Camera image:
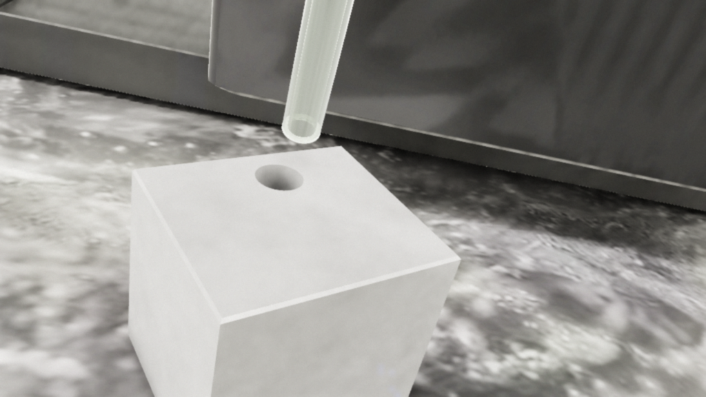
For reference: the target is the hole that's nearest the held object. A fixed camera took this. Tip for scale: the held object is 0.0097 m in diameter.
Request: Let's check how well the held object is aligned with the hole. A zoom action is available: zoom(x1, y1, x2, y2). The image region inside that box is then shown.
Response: zoom(210, 0, 470, 260)
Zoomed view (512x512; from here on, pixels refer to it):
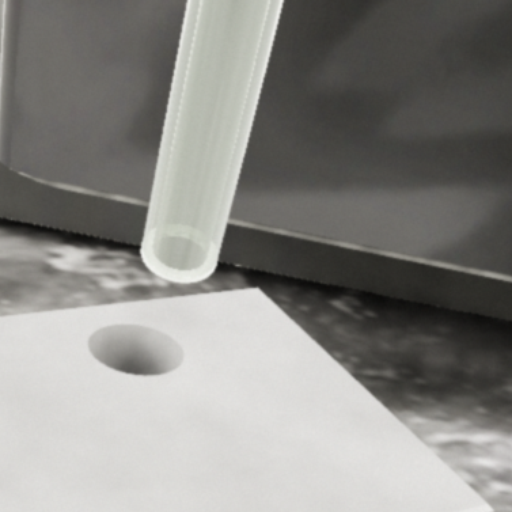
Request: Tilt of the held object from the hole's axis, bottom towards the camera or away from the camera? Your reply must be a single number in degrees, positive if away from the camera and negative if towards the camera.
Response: 17
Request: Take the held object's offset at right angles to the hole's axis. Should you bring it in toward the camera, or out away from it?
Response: In toward the camera
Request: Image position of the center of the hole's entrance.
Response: (136, 349)
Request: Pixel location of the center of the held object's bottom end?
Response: (179, 255)
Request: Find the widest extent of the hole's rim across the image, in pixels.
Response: 97
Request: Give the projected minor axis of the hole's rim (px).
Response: 49
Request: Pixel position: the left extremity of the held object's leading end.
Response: (141, 247)
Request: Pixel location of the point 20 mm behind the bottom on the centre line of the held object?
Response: (206, 130)
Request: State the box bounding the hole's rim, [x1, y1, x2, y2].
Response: [87, 324, 183, 375]
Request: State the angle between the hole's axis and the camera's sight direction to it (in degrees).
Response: 59
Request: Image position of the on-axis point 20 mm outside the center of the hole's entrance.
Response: (160, 205)
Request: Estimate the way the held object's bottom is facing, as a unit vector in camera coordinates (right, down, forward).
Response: [-0.22, 0.63, 0.74]
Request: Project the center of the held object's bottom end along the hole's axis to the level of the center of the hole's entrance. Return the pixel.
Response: (165, 326)
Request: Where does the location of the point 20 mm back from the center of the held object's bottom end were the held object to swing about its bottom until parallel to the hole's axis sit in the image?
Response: (206, 105)
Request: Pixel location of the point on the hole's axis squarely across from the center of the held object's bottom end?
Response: (148, 275)
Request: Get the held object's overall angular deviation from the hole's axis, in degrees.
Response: 17
